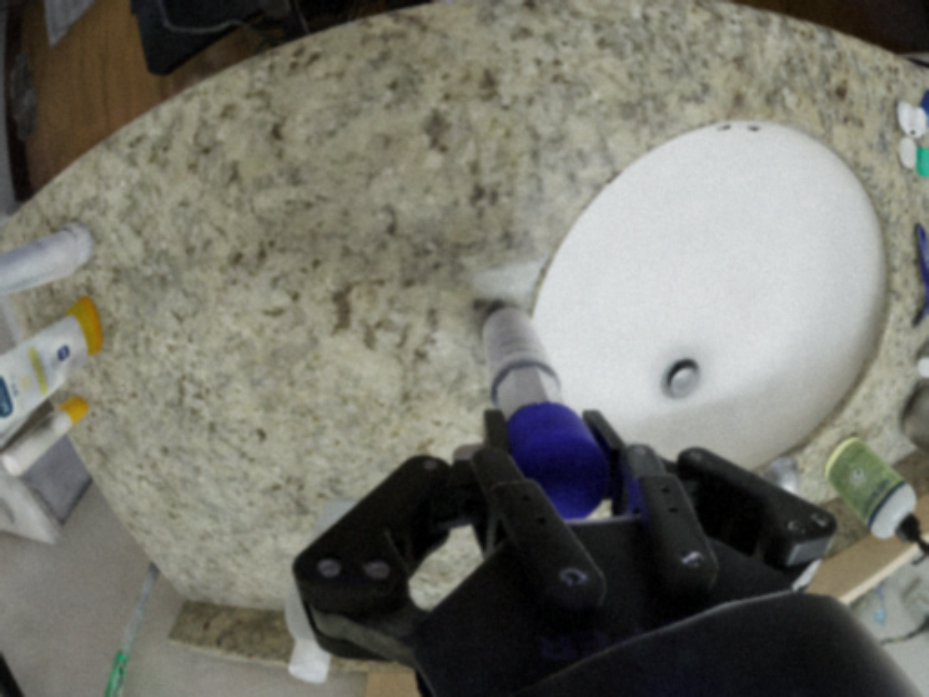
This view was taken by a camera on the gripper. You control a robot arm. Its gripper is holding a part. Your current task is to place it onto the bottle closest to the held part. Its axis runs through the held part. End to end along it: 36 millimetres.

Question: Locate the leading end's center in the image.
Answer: (544, 444)
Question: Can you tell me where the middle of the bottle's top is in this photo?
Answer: (537, 431)
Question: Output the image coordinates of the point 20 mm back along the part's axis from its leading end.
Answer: (553, 468)
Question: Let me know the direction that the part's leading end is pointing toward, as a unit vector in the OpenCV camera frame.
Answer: [0.01, -0.22, 0.98]
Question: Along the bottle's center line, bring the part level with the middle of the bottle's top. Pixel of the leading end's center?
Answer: (538, 427)
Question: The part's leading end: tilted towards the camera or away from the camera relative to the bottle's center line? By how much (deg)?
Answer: 11 degrees away
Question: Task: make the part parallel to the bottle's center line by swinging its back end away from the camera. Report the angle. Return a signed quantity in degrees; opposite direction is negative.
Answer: 11
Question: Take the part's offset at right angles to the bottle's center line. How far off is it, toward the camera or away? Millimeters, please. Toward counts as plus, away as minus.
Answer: +2.1 mm
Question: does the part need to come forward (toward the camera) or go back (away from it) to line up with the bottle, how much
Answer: back, 2.1 mm
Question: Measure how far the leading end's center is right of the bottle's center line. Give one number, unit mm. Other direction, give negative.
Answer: 1.2
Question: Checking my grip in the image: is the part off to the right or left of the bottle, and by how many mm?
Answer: Right, 1.2 mm
